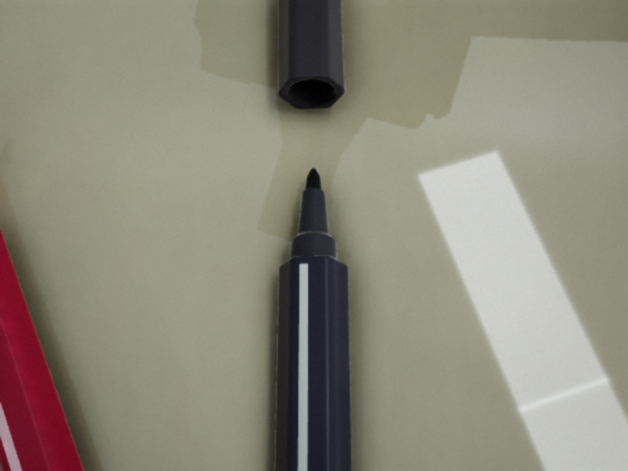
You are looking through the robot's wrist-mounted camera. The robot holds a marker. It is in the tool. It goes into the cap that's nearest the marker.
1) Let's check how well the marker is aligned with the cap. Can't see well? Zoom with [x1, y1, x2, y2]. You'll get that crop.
[110, 10, 500, 400]
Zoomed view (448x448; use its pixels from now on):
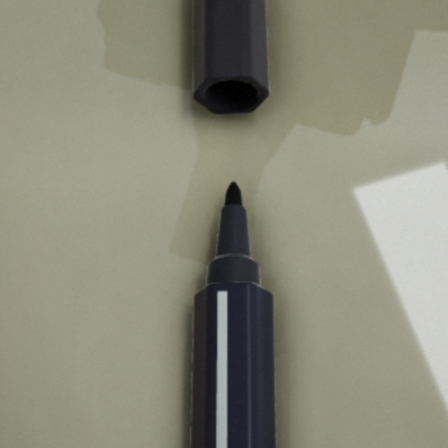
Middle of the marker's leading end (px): [233, 181]
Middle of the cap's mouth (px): [231, 96]
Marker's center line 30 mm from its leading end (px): [233, 381]
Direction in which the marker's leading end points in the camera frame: [0.00, -0.92, 0.38]
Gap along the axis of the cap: 13.2 mm
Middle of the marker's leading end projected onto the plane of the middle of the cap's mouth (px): [231, 104]

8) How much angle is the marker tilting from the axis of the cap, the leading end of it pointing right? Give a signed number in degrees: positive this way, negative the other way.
1

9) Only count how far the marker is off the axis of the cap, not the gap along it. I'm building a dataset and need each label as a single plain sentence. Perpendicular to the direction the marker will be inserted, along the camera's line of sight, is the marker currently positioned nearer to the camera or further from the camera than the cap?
It is positioned further from the camera.

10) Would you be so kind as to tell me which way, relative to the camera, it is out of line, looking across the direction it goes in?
Away from the camera
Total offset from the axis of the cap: 2.4 mm
